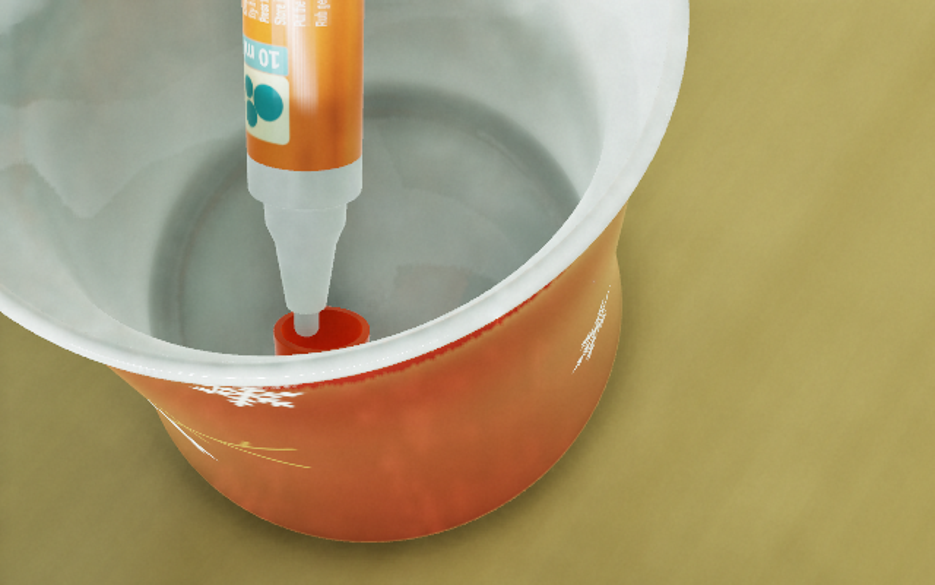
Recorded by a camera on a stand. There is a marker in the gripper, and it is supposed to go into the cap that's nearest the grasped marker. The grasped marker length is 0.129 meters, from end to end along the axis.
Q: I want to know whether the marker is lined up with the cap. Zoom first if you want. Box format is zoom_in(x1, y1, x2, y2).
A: zoom_in(210, 160, 460, 410)
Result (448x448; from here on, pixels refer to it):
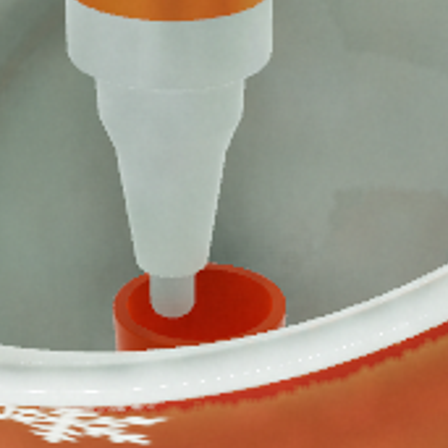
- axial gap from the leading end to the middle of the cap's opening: 0 mm
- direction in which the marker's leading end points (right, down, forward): [-0.06, 0.89, 0.46]
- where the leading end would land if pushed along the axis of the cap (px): (172, 312)
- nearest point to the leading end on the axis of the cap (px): (200, 303)
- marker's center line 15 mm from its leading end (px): (171, 157)
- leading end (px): (172, 311)
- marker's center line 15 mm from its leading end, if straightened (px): (170, 157)
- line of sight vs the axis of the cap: 61 deg
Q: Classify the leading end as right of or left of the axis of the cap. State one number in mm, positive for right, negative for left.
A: -2
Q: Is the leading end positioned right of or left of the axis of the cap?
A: left
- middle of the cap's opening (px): (200, 303)
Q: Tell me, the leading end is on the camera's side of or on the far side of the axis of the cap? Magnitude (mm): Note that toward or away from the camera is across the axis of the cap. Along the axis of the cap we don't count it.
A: 2 mm to the camera's side
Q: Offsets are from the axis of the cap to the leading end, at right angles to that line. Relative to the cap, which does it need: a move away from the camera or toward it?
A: away
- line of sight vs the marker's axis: 60 deg
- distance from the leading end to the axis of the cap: 3 mm
